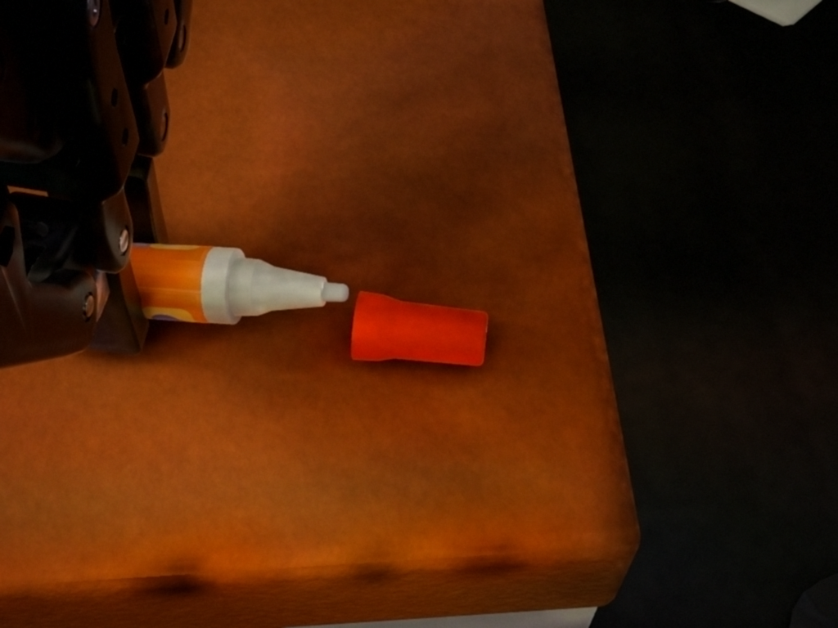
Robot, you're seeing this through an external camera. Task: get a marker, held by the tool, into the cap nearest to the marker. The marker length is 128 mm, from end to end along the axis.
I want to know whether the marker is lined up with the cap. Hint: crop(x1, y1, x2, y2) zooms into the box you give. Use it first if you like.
crop(180, 190, 410, 420)
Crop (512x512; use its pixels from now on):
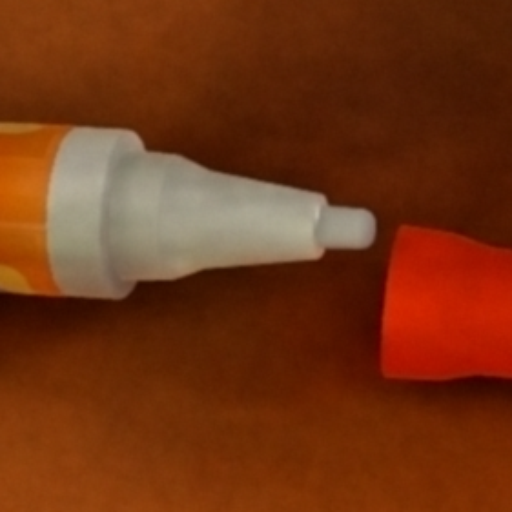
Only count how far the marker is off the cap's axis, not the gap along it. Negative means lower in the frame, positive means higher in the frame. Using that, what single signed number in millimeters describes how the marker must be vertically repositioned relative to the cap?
-6.5 mm
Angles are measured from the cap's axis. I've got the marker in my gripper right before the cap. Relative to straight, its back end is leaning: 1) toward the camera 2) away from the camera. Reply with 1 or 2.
2
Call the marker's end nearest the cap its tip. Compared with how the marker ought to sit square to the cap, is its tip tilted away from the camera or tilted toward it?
Toward it
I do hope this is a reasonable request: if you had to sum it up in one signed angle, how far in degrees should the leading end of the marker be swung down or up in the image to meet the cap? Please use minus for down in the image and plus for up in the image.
-2°
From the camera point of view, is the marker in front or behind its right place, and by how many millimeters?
In front, 7.1 mm
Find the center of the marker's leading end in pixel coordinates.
(374, 229)
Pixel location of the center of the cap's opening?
(393, 301)
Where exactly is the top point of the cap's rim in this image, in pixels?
(400, 235)
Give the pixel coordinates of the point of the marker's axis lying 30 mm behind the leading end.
(64, 210)
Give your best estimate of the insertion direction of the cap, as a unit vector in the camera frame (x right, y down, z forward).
[0.99, 0.11, -0.05]
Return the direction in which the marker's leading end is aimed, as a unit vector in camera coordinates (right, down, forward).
[0.99, 0.06, -0.13]
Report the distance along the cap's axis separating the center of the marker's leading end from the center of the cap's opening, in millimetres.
1.7 mm
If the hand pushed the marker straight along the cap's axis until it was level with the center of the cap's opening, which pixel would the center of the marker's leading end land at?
(392, 231)
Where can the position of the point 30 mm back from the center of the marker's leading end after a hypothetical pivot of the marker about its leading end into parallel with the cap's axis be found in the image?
(58, 196)
